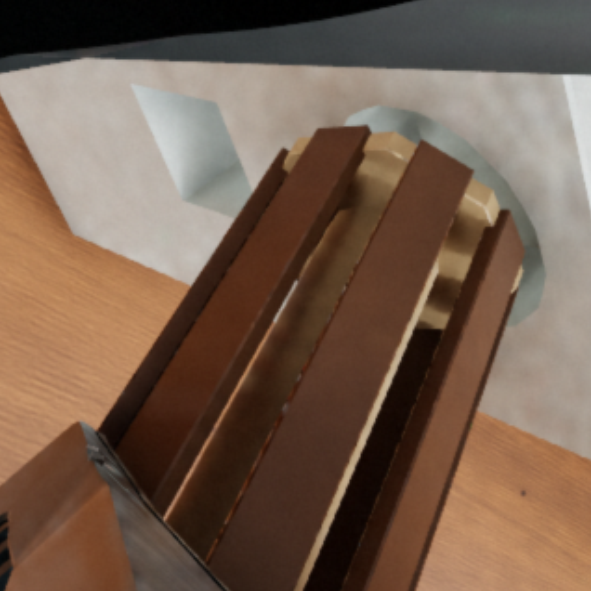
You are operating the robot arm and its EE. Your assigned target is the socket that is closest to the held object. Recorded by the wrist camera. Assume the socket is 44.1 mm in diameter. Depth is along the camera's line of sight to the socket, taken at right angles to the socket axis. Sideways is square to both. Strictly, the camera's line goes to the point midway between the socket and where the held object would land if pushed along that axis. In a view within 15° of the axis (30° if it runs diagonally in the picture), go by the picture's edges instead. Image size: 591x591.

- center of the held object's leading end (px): [391, 231]
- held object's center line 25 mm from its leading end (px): [331, 354]
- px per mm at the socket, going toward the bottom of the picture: 6.0
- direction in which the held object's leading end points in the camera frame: [0.34, -0.63, 0.70]
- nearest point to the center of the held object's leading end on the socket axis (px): [395, 254]
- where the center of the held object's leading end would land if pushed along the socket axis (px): [429, 197]
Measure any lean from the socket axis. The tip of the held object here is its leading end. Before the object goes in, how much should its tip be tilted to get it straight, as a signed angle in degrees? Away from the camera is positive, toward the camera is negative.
-10.5°
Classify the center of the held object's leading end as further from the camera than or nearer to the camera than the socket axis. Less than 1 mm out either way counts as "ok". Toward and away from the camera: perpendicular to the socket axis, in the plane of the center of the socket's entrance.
nearer
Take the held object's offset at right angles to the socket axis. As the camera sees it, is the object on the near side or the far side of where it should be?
the near side
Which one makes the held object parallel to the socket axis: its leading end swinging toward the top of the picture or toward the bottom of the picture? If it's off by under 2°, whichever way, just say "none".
down
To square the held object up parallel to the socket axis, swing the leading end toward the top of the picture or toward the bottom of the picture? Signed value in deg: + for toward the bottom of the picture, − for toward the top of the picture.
17.3
